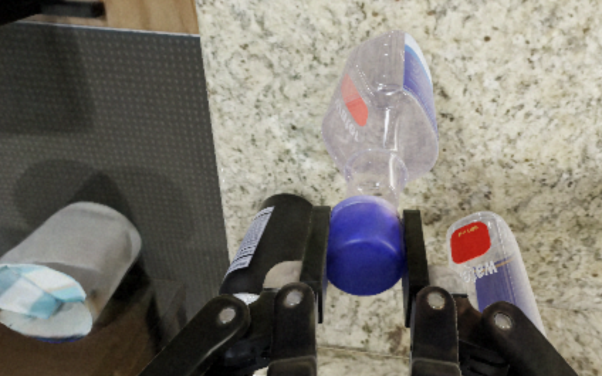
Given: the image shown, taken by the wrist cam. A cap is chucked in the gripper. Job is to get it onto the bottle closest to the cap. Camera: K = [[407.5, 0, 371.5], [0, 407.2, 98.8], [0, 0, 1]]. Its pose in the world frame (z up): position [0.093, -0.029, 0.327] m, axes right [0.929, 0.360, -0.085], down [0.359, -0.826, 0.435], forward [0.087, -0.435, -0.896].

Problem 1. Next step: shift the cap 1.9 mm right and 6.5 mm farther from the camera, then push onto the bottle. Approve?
No. Swing the cap's rear end 5 degrees left, pivoting on its leading end. Then make that move, and guide it straight on.

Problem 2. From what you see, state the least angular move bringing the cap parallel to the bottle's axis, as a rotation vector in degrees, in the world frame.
[3, -4, 0]

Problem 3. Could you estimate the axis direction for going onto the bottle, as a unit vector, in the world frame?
[0.00, 0.00, -1.00]

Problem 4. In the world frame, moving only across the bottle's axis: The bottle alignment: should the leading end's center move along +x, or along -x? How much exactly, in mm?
3.5 mm +x

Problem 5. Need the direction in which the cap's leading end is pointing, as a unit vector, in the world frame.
[-0.07, -0.05, -1.00]

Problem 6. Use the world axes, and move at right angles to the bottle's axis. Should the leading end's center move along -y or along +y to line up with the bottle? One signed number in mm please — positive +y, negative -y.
-5.8

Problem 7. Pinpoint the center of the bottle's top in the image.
(372, 200)

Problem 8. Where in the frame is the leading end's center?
(364, 224)

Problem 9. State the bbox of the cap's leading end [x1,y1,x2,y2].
[327, 194, 402, 252]

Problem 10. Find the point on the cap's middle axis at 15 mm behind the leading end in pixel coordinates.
(364, 252)

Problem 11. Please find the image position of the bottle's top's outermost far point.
(369, 220)

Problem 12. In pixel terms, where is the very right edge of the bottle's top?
(399, 203)

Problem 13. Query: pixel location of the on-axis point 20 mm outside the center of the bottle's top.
(368, 231)

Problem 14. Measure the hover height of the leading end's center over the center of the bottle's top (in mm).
23.6

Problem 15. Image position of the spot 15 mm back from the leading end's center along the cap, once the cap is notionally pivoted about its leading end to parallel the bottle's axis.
(360, 253)

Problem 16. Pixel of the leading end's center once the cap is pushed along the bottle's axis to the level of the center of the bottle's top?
(369, 188)

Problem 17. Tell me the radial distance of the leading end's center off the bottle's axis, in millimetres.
6.8
